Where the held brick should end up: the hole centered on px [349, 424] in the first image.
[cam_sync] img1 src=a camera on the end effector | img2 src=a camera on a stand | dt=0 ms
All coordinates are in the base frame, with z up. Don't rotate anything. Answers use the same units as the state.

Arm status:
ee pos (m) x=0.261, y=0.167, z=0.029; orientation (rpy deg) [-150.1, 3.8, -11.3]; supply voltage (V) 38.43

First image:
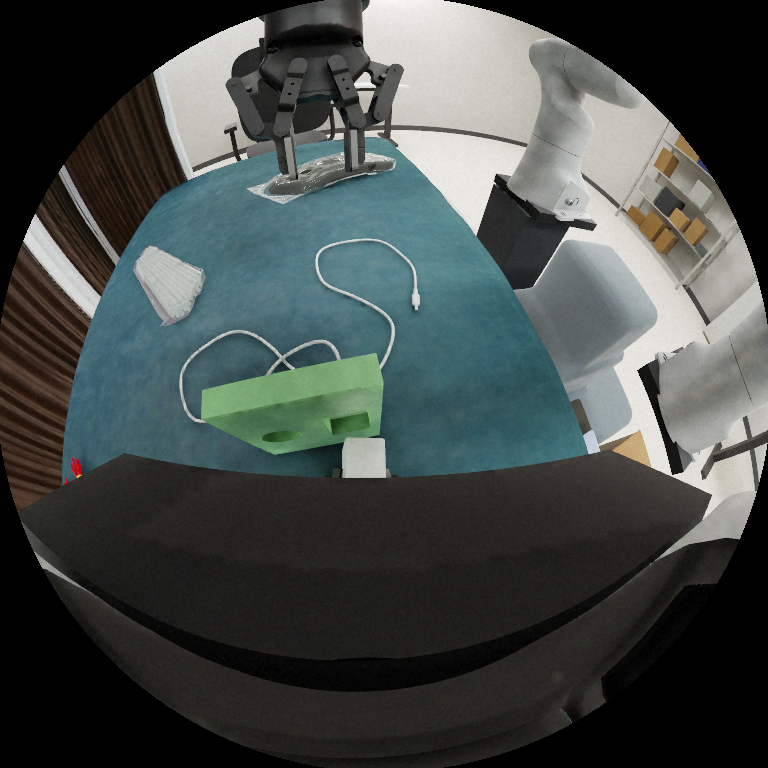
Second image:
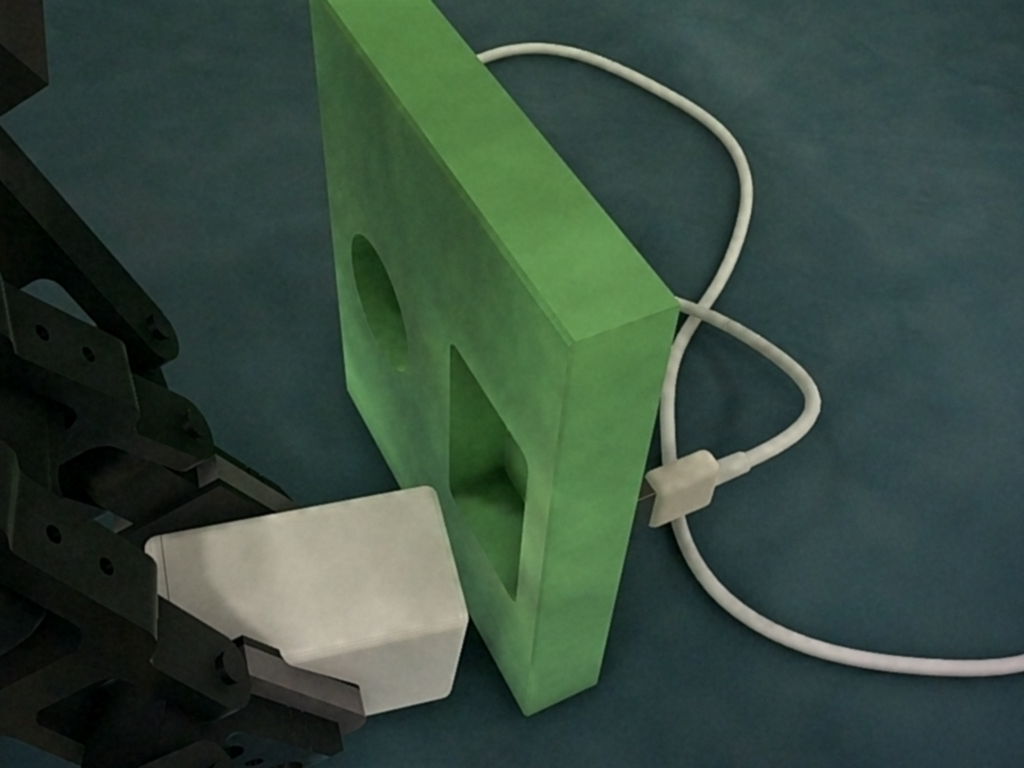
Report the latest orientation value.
[-150.1, 3.8, -11.3]
